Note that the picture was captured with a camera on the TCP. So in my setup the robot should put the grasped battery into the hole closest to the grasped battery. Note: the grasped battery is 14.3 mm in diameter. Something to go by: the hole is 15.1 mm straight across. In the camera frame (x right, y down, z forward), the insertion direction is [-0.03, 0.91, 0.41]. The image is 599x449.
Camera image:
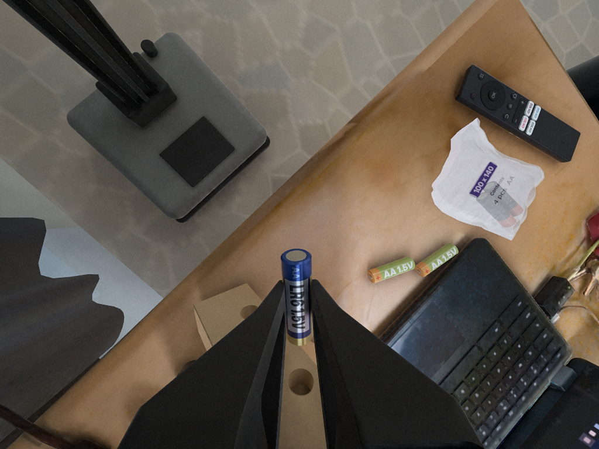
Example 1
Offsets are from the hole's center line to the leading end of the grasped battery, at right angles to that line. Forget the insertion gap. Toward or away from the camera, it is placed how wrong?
Too far away from the camera

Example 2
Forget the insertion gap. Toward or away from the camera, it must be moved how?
Toward the camera

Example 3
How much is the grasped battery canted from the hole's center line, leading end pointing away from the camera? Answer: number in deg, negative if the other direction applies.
-1

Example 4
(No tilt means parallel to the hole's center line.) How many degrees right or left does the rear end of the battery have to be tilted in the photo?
4° right.

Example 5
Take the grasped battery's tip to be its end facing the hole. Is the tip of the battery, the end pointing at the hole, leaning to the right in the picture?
Yes

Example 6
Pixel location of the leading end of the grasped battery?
(299, 335)

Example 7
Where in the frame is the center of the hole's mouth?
(300, 381)

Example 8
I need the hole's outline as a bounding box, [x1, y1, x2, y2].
[288, 368, 313, 395]

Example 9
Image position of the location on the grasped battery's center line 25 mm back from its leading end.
(298, 299)

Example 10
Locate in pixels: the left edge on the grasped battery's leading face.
(286, 335)

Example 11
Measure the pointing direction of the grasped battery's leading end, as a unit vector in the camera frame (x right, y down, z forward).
[0.03, 0.92, 0.38]

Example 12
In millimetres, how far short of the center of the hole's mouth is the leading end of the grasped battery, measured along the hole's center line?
31.7 mm

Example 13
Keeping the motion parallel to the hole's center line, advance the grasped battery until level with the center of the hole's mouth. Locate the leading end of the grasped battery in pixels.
(297, 373)
